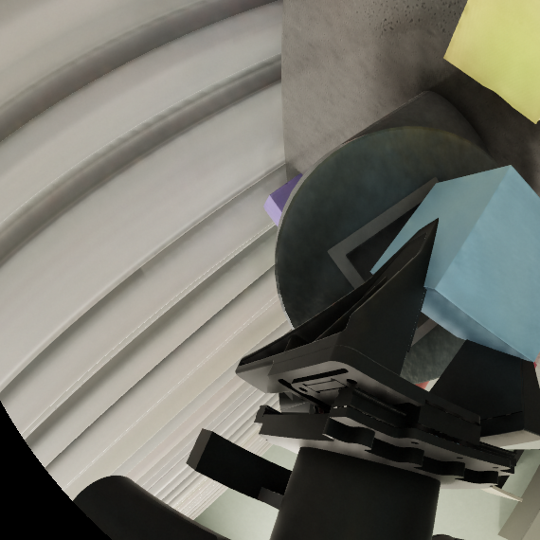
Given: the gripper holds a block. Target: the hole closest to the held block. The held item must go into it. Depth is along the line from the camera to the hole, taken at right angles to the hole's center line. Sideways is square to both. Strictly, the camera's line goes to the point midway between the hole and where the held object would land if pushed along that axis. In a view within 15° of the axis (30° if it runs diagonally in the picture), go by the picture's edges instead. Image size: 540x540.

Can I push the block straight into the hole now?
No. Tilt the block's back end 12° toward the bottom of the picture, pivoting on its leading end. Turn it 14° clockwise, as seen from its back end. Move the block 10.2 mm toward the bottom of the picture and 2.4 mm nearer to the camera. Then guide it straight in.
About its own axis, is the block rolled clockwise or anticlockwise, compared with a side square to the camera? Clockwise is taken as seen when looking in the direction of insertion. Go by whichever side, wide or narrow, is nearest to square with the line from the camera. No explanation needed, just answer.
Clockwise
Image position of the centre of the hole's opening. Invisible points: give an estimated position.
(419,267)
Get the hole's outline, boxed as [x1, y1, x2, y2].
[345, 193, 481, 336]
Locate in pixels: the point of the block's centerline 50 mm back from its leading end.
(509,267)
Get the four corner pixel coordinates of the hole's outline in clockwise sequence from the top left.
(345,255), (432,193), (481,275), (407,336)
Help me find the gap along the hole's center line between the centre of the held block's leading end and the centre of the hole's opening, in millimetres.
18.2 mm
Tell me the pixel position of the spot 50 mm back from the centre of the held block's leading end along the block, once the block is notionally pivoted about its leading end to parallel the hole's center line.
(498,288)
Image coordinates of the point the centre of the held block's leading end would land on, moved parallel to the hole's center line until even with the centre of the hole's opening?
(431,254)
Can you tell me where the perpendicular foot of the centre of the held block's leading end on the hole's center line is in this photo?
(432,276)
